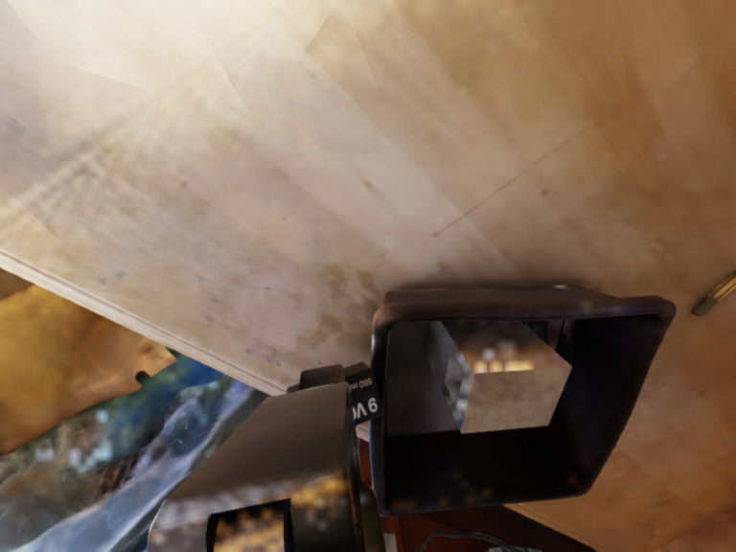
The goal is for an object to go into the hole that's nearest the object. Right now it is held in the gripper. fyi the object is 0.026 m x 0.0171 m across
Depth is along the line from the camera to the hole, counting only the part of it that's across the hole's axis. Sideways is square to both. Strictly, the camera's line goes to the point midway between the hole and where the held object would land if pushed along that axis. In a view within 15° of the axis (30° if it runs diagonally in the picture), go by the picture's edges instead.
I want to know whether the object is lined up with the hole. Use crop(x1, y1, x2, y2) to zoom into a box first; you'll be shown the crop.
crop(320, 280, 490, 450)
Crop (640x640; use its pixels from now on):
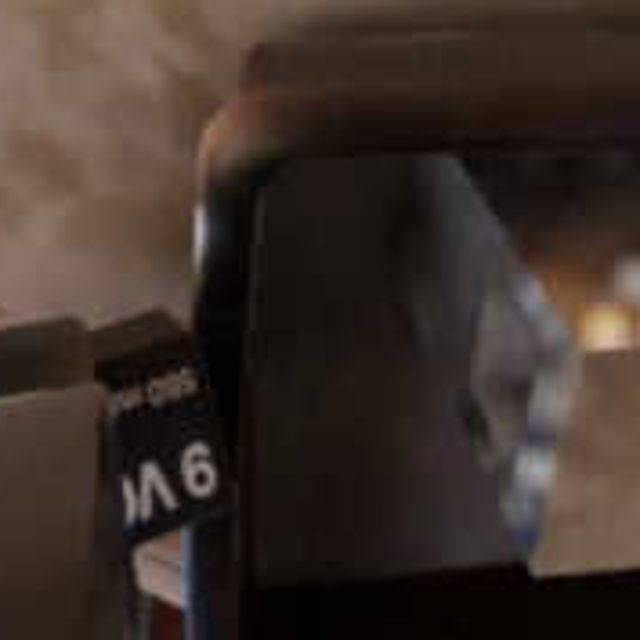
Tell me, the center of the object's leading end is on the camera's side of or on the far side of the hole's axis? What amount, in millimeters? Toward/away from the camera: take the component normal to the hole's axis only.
far side, 1.6 mm
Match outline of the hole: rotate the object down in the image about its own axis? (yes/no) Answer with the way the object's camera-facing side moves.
yes
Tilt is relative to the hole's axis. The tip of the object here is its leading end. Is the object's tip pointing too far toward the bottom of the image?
No
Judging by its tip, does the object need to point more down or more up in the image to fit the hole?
down
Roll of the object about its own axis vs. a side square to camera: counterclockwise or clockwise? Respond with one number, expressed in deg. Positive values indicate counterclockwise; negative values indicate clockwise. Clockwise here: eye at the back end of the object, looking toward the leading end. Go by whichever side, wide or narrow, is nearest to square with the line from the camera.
-24
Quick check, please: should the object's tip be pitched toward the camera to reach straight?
Yes
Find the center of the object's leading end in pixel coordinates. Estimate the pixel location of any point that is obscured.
(201, 400)
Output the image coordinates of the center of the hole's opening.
(503, 363)
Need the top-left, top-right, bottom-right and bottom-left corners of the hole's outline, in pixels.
(492, 253), (543, 336), (514, 477), (469, 385)
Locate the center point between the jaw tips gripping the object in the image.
(28, 439)
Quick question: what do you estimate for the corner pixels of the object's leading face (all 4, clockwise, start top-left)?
(165, 302), (200, 332), (241, 509), (202, 461)
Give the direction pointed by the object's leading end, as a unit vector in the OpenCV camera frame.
[0.93, -0.22, 0.31]
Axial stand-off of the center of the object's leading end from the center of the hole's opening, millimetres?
46.1 mm
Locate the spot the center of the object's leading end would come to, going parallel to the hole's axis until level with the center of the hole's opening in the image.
(502, 379)
